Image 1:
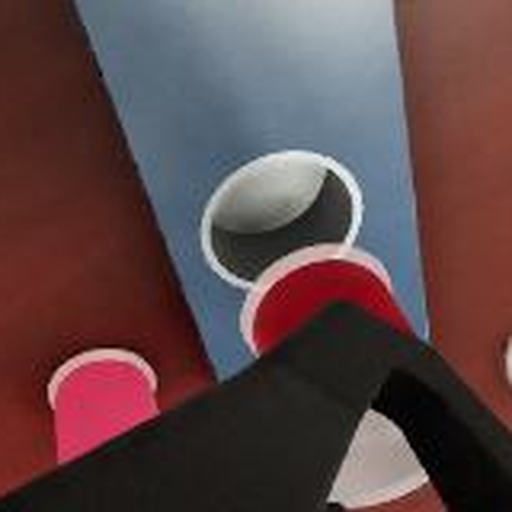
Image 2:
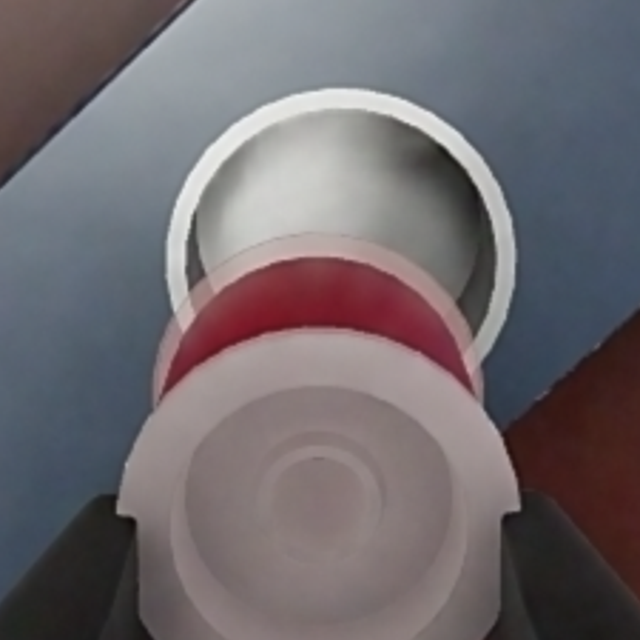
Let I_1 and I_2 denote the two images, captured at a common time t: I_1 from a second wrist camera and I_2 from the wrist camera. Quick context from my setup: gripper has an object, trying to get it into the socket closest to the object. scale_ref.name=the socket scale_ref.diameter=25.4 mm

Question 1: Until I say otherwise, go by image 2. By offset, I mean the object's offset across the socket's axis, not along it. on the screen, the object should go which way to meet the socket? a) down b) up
b
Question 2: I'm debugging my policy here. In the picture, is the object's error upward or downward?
Downward
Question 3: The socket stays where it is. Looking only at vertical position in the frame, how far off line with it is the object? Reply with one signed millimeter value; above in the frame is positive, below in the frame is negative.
-3.5 mm
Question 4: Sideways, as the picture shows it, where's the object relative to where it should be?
Too far left
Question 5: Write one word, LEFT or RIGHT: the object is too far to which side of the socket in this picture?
LEFT
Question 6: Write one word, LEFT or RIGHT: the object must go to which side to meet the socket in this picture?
RIGHT
